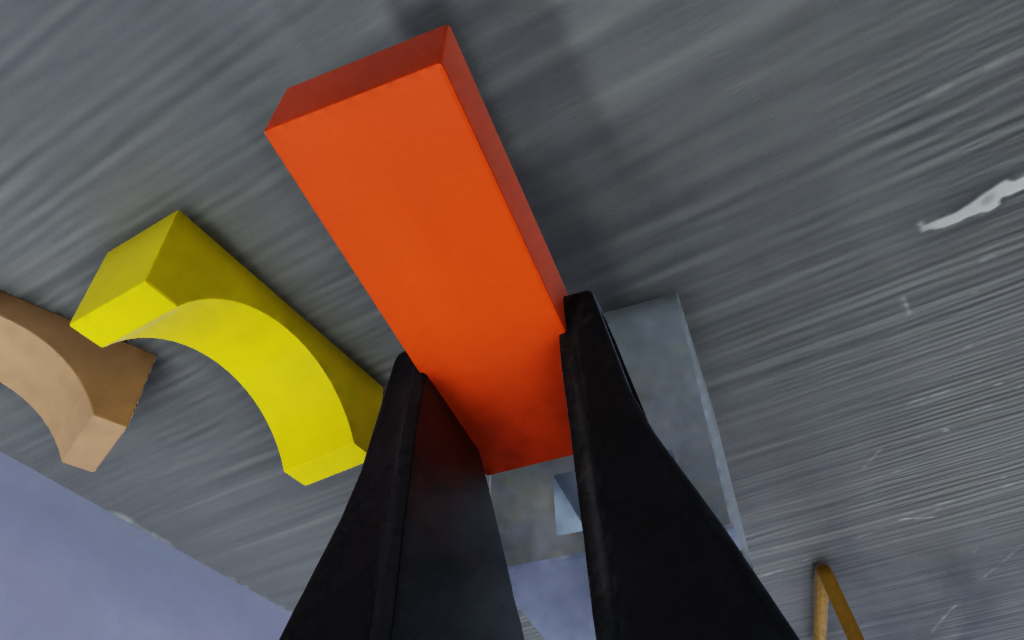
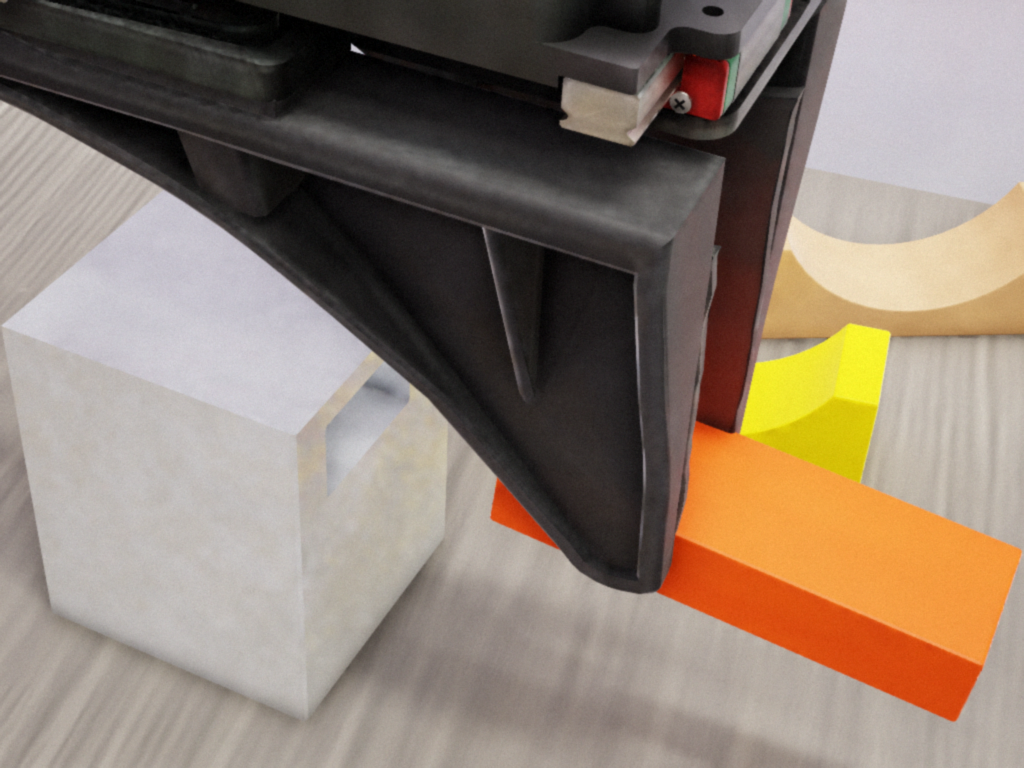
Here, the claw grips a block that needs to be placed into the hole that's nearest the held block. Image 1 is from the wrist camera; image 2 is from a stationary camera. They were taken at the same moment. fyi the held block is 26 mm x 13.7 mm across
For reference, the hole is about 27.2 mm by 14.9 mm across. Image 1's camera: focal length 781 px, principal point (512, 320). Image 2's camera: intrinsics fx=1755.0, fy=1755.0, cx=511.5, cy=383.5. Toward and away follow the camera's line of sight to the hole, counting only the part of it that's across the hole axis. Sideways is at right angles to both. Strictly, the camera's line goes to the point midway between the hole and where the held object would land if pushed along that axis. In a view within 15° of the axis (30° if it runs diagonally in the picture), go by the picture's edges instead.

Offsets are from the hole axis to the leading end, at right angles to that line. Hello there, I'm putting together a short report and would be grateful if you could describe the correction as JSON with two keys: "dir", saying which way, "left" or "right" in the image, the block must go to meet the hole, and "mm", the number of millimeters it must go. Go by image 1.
{"dir": "right", "mm": 6.0}
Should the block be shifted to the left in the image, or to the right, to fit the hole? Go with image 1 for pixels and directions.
It should be shifted to the right.
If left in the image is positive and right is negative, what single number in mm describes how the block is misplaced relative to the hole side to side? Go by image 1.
+6.0 mm
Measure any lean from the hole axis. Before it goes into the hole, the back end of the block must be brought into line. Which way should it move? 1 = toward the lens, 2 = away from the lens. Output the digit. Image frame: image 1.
1
